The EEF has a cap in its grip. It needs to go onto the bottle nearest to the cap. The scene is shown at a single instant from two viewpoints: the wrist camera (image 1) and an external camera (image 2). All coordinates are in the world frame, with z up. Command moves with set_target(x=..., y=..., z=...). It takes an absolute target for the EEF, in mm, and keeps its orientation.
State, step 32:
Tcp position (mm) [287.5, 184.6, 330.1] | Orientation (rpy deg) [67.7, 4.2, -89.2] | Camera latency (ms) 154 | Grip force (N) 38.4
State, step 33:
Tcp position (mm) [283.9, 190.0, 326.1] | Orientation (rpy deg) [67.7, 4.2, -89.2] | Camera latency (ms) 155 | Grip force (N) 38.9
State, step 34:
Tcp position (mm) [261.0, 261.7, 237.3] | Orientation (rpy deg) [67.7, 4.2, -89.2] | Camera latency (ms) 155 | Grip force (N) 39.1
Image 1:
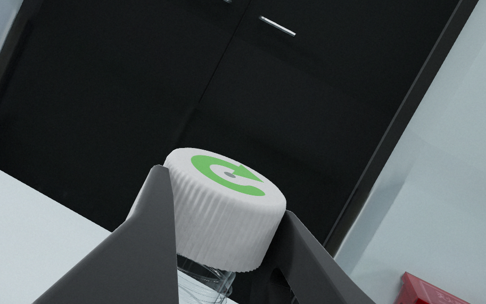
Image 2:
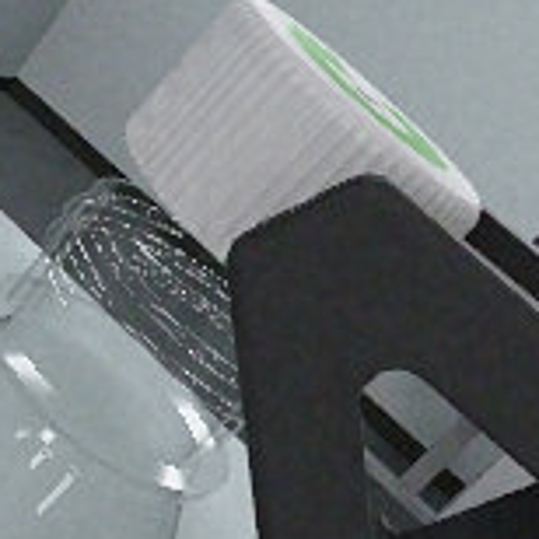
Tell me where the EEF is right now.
[261.0, 261.7, 237.3]
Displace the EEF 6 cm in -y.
set_target(x=261.0, y=201.7, z=237.3)
